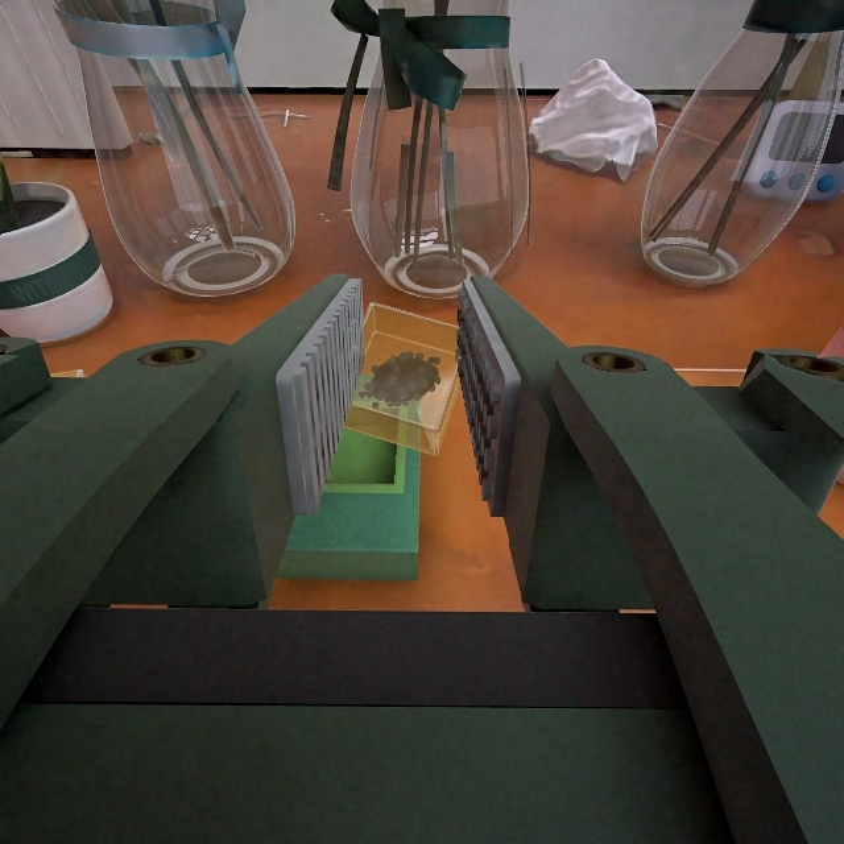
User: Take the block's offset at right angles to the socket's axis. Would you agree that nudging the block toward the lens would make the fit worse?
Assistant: Yes
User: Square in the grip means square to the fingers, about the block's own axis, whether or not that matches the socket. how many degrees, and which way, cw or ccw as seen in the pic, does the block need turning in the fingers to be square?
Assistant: 17° ccw
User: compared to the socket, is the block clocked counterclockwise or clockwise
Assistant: clockwise
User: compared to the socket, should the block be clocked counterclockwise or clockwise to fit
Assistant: counterclockwise
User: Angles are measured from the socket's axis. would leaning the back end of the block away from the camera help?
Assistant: yes
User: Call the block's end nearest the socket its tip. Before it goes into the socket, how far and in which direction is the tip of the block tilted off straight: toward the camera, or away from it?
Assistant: 20° away from the camera
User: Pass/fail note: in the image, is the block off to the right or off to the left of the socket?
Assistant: Off to the right
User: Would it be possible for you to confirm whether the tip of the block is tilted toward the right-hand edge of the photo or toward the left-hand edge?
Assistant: It is tilted toward the right-hand edge.
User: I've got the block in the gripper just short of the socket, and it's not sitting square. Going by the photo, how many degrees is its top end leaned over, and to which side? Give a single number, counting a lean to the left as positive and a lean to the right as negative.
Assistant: 3°
